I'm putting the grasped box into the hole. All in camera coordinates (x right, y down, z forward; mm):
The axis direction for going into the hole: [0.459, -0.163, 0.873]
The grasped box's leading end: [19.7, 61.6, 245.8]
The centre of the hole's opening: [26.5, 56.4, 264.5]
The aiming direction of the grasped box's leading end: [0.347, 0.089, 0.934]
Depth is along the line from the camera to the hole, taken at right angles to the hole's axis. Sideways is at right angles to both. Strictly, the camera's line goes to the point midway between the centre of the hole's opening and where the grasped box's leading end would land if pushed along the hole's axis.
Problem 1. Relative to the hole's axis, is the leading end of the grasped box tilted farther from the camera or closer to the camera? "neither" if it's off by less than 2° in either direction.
farther
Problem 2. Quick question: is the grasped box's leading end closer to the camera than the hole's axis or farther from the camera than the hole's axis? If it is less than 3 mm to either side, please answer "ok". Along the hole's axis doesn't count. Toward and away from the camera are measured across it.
ok
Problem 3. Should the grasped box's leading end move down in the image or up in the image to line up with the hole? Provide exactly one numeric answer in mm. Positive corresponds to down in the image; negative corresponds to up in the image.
-3.3
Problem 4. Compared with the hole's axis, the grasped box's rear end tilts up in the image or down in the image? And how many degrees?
5° up
